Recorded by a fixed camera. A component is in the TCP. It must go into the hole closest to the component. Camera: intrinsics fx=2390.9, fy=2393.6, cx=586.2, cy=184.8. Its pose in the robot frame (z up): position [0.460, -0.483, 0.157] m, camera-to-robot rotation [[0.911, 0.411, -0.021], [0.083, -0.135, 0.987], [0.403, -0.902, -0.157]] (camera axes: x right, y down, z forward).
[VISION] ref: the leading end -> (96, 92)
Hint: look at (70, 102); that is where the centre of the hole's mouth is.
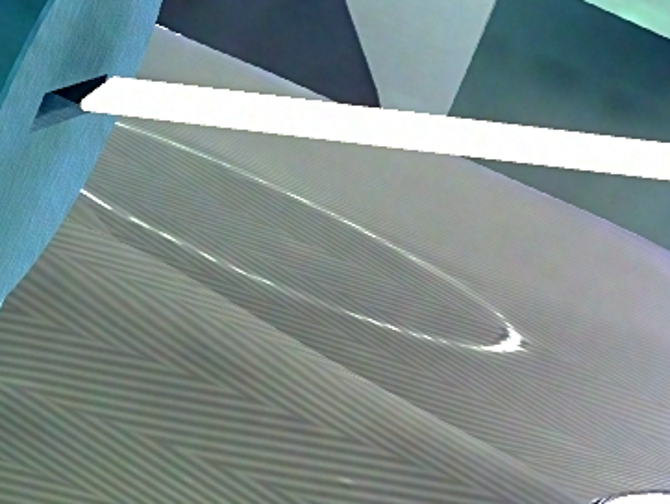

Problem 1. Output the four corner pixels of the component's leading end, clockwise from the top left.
(81, 97), (110, 76), (109, 87), (80, 110)
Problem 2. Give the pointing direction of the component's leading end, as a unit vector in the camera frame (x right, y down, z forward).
[-0.99, -0.12, -0.07]
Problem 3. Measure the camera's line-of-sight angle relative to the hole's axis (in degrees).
76.9 degrees
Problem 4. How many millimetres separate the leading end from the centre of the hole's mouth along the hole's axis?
3.6 mm
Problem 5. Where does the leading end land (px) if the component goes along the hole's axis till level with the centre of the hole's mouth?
(71, 81)
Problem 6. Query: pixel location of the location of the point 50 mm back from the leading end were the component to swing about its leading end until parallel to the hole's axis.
(442, 249)
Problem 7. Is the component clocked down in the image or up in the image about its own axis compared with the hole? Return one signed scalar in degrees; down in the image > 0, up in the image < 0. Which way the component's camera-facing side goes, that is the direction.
-0.8
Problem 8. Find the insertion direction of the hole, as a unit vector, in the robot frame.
[-1.00, 0.00, 0.00]
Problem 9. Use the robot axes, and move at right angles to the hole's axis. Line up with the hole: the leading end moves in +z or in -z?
-z
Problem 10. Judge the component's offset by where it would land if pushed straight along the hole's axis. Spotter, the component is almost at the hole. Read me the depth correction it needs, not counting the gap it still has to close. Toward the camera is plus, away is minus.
-4.4 mm
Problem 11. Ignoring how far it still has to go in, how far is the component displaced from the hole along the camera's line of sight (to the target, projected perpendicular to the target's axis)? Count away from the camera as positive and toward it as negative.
-4.4 mm
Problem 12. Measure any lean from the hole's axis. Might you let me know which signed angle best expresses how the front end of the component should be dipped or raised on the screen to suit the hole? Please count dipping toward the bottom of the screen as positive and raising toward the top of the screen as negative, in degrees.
-17.7°
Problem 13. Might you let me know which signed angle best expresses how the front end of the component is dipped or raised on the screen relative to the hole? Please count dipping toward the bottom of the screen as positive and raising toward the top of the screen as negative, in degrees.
+17.7°
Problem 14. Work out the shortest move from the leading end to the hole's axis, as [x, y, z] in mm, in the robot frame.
[0.0, 3.8, -3.5]
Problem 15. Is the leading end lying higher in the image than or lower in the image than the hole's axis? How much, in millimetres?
higher, 2.6 mm
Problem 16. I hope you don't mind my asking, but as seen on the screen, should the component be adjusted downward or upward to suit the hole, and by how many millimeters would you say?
Downward, 2.6 mm
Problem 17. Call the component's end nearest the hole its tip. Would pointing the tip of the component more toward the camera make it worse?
Yes
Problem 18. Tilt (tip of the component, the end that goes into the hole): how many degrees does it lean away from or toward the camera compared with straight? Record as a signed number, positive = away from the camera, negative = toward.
-4.3°
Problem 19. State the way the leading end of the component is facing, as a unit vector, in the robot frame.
[-0.95, -0.13, -0.28]
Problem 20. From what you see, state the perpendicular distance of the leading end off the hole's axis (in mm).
5.2 mm
